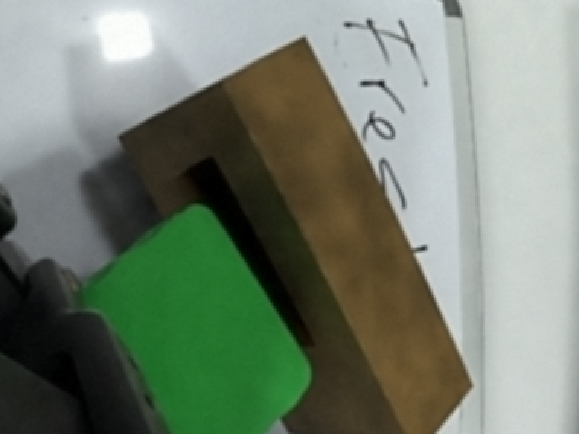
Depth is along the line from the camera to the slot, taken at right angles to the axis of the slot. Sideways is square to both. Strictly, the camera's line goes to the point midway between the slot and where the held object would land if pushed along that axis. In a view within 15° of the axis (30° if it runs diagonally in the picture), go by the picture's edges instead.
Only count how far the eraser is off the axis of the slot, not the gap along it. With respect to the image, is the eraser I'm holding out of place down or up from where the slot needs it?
down
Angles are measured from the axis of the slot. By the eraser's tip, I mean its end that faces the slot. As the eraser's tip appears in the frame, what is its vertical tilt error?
Tip tilted up
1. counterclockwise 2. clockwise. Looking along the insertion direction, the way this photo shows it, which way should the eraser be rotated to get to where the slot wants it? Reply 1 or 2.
2
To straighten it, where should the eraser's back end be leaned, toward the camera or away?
It should be leaned away from the camera.
